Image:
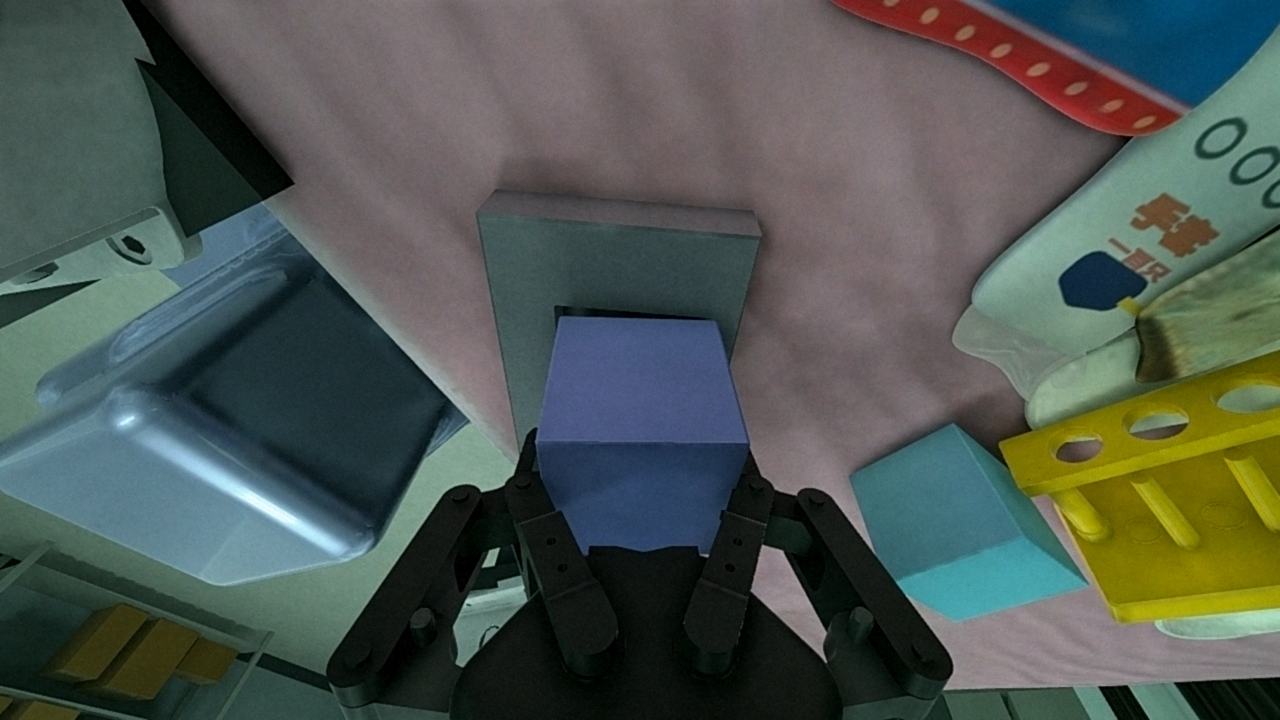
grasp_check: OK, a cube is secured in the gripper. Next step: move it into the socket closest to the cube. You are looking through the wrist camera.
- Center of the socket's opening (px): (629, 374)
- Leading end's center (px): (635, 379)
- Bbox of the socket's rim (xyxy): [553, 304, 712, 430]
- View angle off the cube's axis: 43 deg
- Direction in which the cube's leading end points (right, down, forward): [-0.03, -0.64, 0.76]
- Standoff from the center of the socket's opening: 3.5 mm
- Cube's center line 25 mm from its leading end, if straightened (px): (631, 418)
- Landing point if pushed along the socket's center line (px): (635, 374)
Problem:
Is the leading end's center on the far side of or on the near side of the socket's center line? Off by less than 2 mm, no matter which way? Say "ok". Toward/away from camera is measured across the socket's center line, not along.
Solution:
ok
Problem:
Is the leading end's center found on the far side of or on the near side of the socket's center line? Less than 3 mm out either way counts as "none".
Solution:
none
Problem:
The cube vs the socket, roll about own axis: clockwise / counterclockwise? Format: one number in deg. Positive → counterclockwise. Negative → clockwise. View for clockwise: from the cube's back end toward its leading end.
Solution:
1
